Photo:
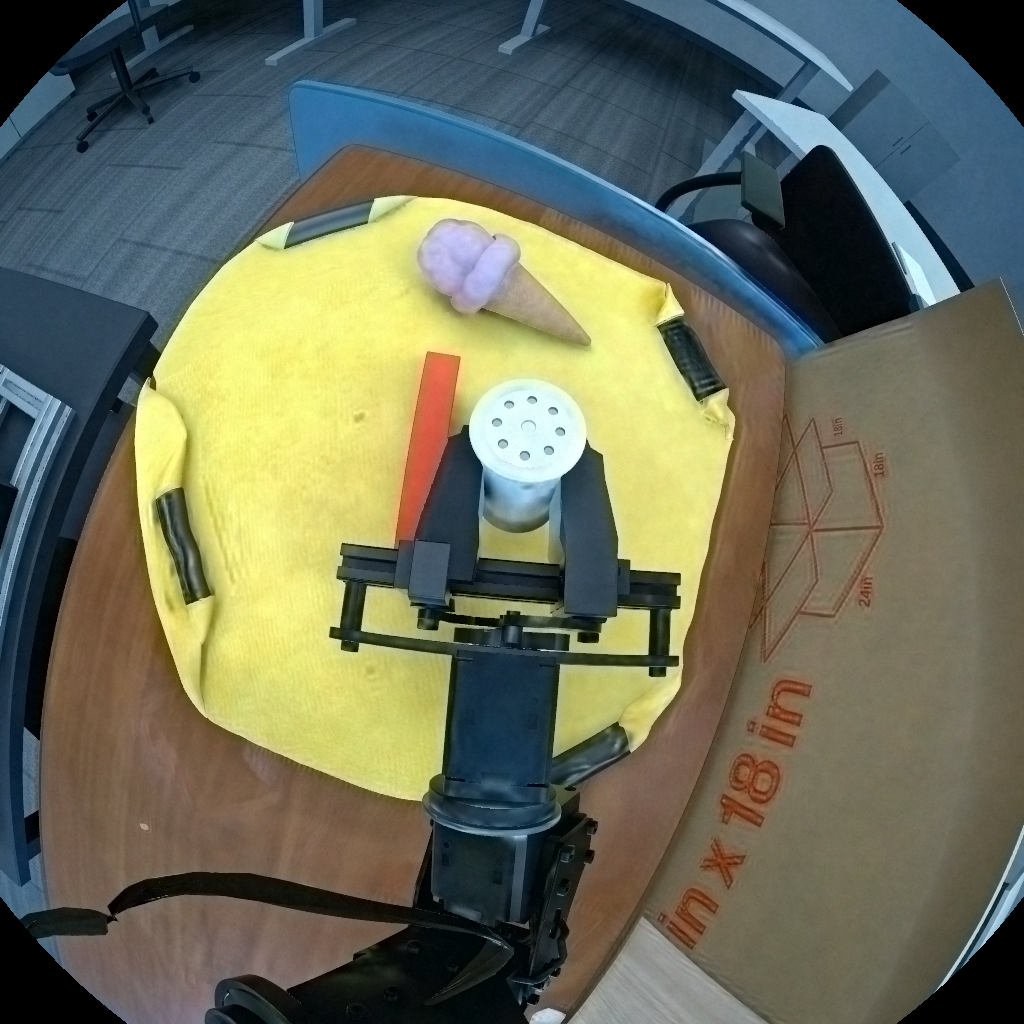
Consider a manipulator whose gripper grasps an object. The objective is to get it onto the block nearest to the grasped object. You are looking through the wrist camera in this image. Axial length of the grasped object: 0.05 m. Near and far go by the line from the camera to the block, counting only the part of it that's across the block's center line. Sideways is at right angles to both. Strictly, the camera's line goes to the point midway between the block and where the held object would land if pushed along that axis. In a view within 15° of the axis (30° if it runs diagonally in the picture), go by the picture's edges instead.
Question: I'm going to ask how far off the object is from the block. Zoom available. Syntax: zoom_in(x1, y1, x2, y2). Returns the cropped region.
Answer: zoom_in(200, 220, 760, 780)
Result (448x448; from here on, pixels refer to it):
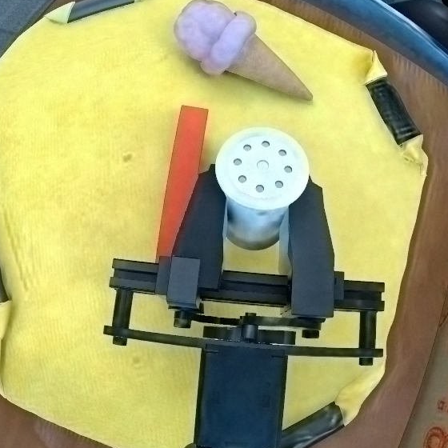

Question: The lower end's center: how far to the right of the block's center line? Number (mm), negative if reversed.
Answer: 33.9

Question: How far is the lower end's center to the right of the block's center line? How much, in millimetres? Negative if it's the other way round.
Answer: 33.9

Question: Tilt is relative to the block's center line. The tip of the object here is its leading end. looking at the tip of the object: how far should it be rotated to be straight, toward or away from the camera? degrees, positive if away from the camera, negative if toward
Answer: +2°

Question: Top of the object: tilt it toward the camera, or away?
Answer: Toward

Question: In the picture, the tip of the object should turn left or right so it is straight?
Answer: left
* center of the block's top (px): (180, 191)
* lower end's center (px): (253, 218)
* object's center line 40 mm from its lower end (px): (260, 178)
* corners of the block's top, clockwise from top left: (181, 103), (209, 108), (183, 292), (151, 288)
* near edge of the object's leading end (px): (238, 247)
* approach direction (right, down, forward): [-0.22, 0.16, 0.96]
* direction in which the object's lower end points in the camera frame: [-0.05, 0.29, 0.96]
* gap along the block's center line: 3.3 mm
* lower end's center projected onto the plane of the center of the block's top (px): (252, 219)
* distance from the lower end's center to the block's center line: 34.2 mm
